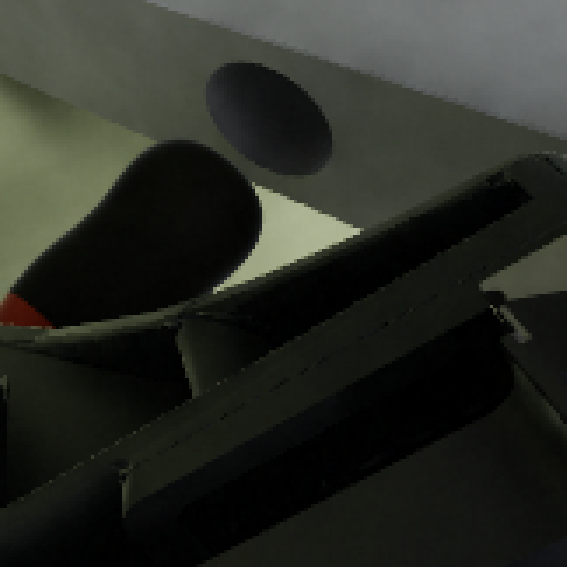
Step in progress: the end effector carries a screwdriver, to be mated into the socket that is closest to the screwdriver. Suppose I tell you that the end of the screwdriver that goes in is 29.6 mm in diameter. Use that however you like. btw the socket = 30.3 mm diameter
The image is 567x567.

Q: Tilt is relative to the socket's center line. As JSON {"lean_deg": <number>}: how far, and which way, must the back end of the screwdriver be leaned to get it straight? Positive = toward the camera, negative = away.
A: {"lean_deg": 11}

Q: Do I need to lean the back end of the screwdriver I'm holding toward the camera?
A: Yes.

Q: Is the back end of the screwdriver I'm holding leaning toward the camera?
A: No.
